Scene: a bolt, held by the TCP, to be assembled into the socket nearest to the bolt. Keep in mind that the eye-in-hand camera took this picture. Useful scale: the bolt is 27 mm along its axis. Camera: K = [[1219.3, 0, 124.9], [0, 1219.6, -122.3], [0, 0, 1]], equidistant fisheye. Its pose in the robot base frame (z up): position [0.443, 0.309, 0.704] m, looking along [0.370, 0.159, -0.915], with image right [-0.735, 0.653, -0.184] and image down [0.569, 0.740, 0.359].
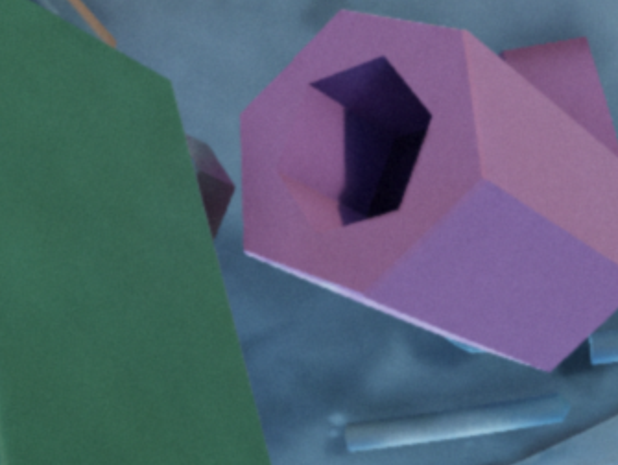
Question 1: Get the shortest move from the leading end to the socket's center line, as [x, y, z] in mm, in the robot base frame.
[-12.9, -1.1, -2.0]
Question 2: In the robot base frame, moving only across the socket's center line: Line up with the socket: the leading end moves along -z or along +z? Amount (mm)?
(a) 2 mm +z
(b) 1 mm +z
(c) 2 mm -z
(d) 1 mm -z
c
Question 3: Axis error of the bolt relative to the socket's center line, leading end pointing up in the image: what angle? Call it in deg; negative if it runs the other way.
0.6
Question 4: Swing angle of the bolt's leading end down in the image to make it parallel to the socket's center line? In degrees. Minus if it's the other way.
0.6
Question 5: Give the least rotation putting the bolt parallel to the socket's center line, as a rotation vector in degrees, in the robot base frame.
[1, 0, 0]
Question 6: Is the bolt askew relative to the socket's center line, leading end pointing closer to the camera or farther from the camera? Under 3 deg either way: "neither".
neither
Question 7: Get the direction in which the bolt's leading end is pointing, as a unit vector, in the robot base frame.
[0.00, 0.86, -0.51]
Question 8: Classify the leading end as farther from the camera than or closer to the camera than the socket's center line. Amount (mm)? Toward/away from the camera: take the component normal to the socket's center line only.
Farther, 6 mm
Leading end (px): (184, 203)
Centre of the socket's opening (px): (351, 143)
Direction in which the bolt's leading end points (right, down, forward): [0.65, 0.46, 0.60]
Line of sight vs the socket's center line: 38.4 deg
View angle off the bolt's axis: 42.9 deg
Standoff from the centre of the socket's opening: 9 mm
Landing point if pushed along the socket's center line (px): (245, 231)
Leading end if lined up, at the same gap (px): (294, 109)
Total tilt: 1.3 deg
